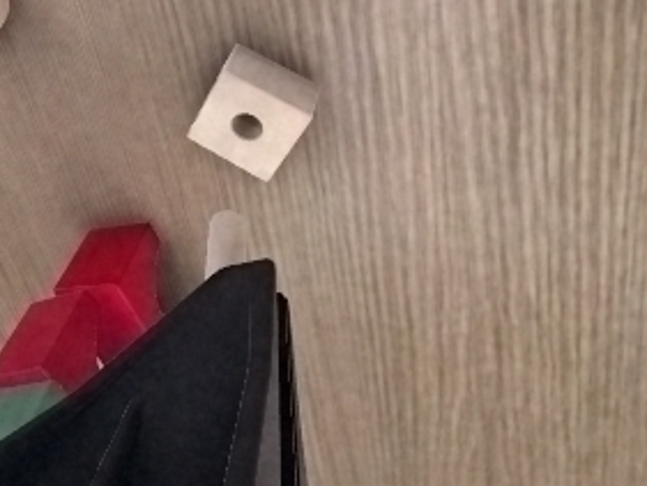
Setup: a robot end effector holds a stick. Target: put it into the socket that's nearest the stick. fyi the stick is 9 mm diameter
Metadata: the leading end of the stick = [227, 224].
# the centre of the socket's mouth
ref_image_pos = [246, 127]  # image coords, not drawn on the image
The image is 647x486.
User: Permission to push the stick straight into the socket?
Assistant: Not yet. Swing the stick's back end 11.5 degrees left and 9.3 degrees to the far side, pivoting on its leading end. Shift the stick 4 mm left and 3 mm to the near side. Then guide it straight in.
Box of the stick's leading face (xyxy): [209, 209, 245, 238]
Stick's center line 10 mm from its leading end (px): [226, 254]
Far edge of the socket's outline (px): [242, 139]
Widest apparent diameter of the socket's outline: 33 px
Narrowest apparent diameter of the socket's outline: 25 px
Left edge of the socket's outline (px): [231, 121]
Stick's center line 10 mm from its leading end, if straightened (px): [216, 256]
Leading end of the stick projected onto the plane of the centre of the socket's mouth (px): [257, 141]
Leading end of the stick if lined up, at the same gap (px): [215, 208]
